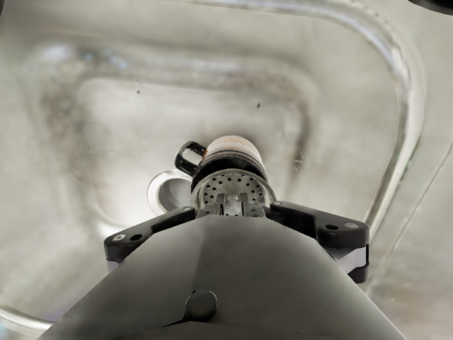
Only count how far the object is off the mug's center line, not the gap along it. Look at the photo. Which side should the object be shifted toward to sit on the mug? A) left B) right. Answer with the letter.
A
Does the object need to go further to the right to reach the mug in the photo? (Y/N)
N
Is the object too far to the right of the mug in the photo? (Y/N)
Y
